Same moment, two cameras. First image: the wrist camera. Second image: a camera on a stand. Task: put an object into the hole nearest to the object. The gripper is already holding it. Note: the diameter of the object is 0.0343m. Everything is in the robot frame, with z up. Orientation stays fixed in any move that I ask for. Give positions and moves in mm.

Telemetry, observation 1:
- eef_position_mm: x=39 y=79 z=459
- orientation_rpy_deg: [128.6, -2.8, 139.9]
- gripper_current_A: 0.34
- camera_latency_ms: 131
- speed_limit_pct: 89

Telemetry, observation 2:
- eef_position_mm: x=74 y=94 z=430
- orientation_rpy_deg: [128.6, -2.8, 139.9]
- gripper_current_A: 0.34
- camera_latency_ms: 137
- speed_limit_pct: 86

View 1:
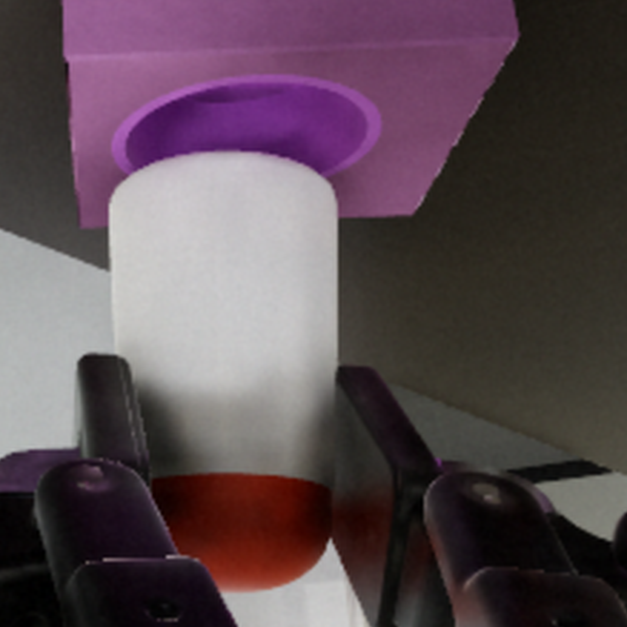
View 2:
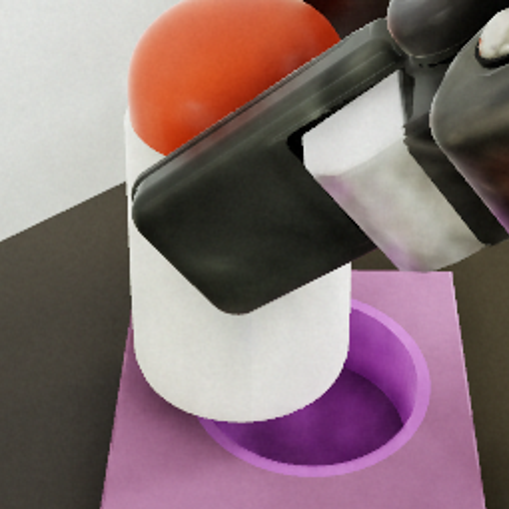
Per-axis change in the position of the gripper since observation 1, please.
x=35 y=15 z=-29

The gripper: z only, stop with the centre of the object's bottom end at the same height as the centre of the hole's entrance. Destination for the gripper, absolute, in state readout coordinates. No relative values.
x=74 y=94 z=427

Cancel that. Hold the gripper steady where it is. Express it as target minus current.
x=0 y=0 z=0
